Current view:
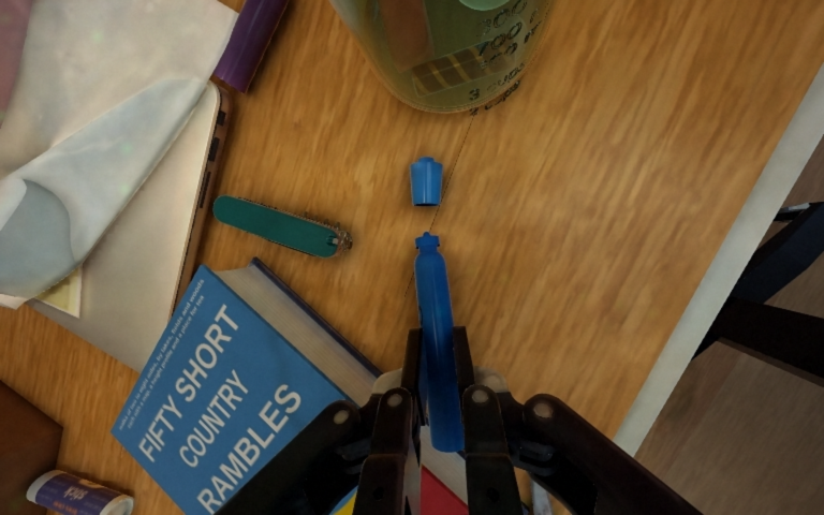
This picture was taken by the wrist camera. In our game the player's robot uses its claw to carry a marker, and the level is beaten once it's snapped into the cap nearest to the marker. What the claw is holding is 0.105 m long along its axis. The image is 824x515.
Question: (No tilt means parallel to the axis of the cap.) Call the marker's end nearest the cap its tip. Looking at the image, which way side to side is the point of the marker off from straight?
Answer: Left
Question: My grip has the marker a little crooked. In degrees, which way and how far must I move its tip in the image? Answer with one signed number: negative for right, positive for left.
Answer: -6°
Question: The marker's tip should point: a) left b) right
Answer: b
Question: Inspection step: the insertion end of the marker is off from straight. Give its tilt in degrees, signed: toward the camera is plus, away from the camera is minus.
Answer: -11°
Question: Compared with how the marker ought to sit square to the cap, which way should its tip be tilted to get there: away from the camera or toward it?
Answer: Toward it
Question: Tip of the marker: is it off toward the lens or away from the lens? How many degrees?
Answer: Away from the lens, 11°
